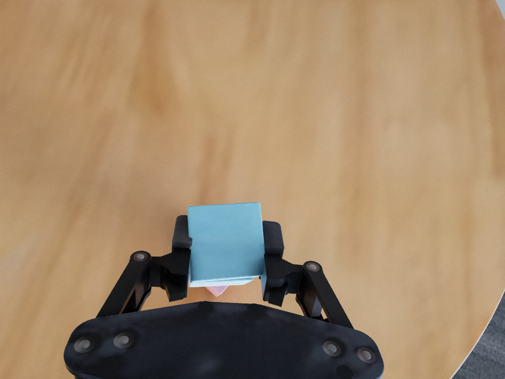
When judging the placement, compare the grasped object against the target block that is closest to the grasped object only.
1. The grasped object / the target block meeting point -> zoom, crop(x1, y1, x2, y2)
crop(160, 210, 290, 340)
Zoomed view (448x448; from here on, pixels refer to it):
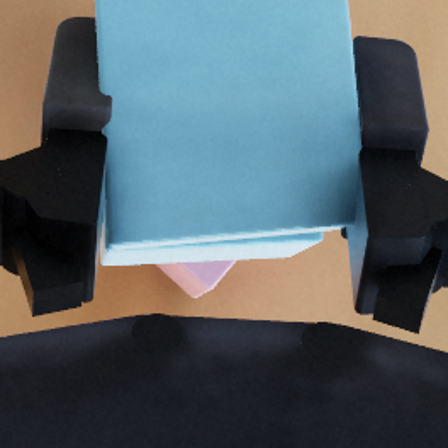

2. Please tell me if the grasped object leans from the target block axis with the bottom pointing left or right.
Right

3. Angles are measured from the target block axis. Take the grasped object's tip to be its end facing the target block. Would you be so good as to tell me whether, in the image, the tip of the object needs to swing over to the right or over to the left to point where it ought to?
It needs to swing 2° over to the left.

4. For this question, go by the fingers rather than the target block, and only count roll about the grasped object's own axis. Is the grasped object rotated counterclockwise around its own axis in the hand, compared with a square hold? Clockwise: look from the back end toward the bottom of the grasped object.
Yes

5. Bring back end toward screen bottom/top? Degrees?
Toward screen top, 4°

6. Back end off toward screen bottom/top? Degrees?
Toward screen bottom, 4°

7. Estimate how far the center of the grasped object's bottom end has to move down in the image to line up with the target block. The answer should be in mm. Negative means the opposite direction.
0.3

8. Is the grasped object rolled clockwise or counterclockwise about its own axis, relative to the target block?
Counterclockwise

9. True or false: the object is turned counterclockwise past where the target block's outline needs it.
True
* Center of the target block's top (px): [212, 136]
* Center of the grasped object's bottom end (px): [216, 128]
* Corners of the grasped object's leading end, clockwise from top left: [99, 27], [315, 13], [334, 230], [112, 250]
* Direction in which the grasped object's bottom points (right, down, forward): [-0.13, 0.23, 0.96]
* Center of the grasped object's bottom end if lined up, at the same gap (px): [215, 130]
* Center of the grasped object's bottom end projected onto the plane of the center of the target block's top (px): [213, 133]
